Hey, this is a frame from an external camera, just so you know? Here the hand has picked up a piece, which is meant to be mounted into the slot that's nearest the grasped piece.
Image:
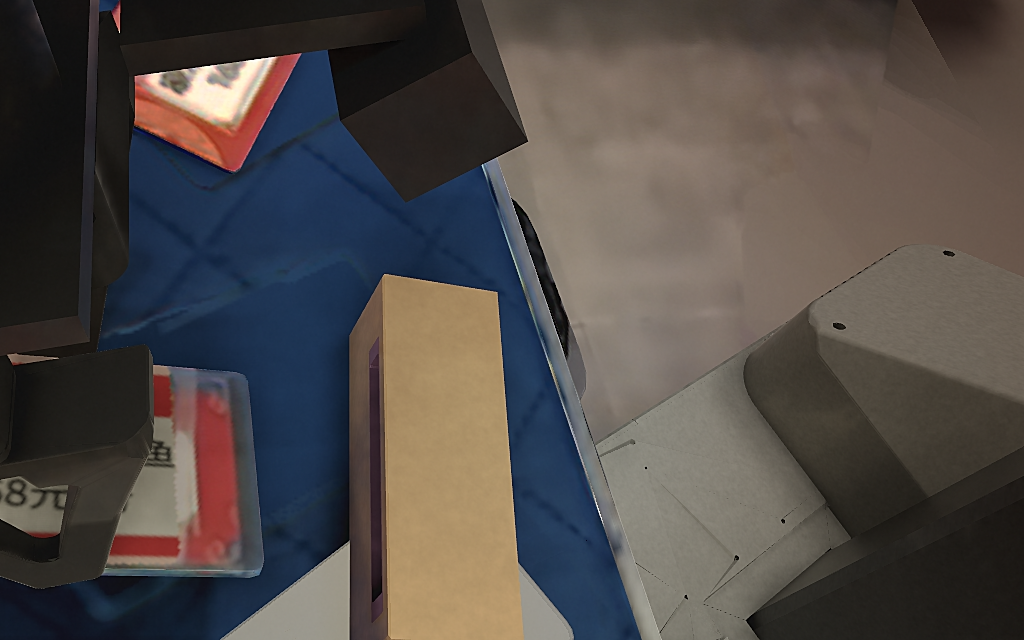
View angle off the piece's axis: 77°
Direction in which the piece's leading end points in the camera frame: [0.91, 0.11, 0.41]
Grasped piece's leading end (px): [254, 468]
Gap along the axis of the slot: 29.8 mm
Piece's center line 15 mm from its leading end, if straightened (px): [192, 462]
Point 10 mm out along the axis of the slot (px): [336, 468]
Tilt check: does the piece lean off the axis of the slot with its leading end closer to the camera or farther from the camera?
Farther
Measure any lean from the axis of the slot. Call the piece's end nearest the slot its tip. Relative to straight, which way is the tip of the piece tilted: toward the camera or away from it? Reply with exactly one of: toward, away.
away
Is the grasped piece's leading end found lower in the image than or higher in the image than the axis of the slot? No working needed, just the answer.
Lower
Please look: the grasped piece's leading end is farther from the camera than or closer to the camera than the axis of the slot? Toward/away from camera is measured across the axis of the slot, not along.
Farther
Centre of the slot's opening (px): [375, 472]
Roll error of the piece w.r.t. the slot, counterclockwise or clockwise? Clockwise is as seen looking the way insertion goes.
Counterclockwise
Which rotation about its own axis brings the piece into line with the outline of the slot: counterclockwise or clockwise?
Clockwise
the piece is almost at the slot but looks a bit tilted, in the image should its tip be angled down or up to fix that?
its tip should be angled down.
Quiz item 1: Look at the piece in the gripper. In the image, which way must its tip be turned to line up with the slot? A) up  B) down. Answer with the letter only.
B
